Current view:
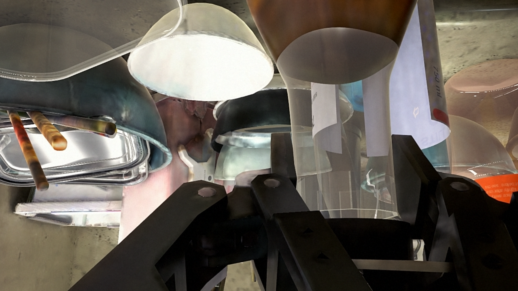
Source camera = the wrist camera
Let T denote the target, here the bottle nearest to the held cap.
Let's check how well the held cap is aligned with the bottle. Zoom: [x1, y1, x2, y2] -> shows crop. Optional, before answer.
[250, 61, 480, 291]
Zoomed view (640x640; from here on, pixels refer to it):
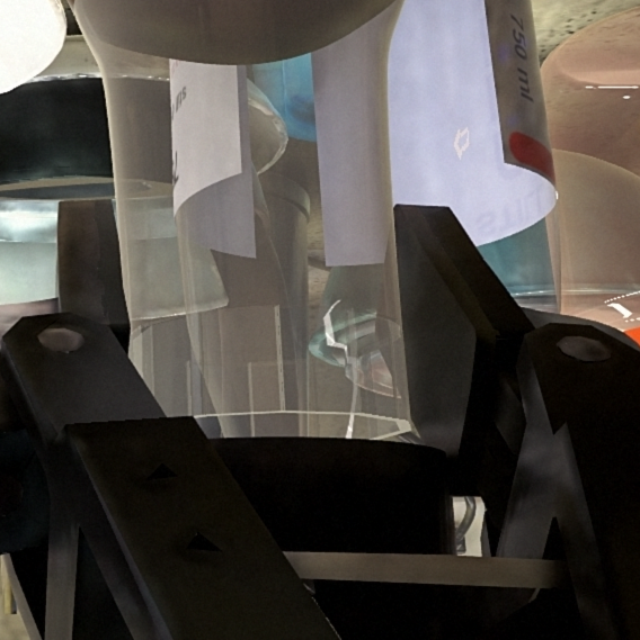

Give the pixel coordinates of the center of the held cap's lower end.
[271, 456]

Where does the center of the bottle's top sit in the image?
[266, 431]

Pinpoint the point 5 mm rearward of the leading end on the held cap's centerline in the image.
[272, 498]

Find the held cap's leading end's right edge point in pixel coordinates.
[449, 456]

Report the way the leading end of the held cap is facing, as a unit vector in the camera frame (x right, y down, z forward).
[0.02, -0.96, 0.27]

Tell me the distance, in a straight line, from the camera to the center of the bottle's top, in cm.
16.0 cm

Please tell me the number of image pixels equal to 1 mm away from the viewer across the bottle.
1.0

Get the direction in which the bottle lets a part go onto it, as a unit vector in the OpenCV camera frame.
[0.00, -0.96, 0.29]

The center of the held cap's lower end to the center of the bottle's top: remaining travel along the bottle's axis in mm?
4 mm

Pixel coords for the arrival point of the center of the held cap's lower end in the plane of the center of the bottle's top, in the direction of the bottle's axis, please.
[269, 426]

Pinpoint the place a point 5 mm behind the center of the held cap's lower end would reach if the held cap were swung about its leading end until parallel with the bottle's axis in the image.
[273, 498]

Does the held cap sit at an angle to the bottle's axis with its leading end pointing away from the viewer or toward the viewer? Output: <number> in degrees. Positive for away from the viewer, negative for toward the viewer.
-1

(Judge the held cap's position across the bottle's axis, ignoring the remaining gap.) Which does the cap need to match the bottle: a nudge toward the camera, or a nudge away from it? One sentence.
It needs a nudge away from the camera.

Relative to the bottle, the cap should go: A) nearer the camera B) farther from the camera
B
